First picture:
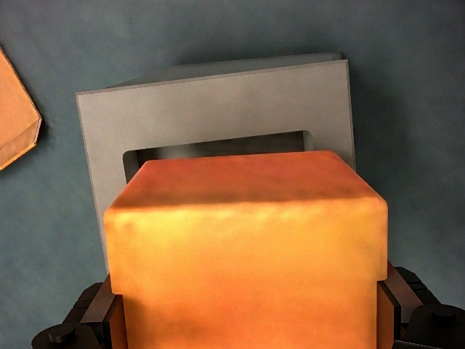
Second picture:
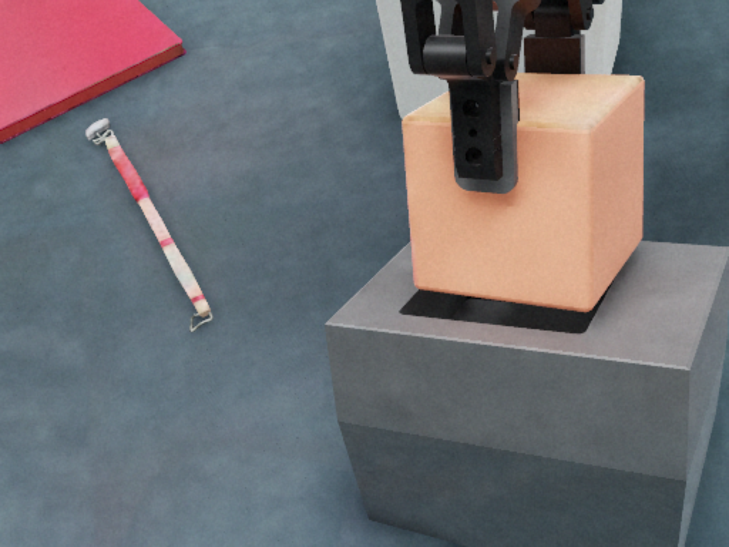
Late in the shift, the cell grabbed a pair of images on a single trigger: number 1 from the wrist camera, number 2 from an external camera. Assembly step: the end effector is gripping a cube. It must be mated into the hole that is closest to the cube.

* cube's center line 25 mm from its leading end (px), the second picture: (529, 203)
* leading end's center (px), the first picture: (244, 243)
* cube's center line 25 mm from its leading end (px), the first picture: (246, 269)
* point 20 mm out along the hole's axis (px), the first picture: (227, 247)
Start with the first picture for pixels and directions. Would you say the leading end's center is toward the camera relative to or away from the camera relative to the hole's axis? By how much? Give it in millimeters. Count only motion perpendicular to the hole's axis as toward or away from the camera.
4 mm away
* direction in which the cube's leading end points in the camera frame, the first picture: [0.00, -0.21, 0.98]
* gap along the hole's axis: 6 mm
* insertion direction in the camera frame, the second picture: [0.11, 0.91, 0.40]
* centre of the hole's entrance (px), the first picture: (227, 229)
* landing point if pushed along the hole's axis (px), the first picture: (244, 238)
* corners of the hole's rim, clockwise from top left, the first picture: (121, 151), (312, 128), (328, 303), (149, 323)
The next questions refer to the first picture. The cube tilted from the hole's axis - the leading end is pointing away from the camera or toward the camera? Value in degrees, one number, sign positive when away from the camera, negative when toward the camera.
-1
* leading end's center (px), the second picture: (531, 264)
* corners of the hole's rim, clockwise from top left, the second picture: (463, 240), (628, 253), (583, 335), (396, 313)
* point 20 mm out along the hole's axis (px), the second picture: (514, 234)
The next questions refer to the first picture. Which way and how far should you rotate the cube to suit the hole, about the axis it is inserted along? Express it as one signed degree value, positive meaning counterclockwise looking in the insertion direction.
+3°
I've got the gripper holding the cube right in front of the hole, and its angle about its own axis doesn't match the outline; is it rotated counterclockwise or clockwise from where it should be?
It's rotated 3° clockwise from where it should be.
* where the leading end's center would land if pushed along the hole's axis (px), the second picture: (531, 277)
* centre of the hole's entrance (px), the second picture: (516, 282)
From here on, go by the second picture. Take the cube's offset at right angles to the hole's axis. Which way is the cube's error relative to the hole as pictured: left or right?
Right
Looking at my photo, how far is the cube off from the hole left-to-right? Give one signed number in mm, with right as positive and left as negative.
+6 mm
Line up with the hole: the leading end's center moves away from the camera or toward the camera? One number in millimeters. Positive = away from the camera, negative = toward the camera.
-4
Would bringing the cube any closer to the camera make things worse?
No
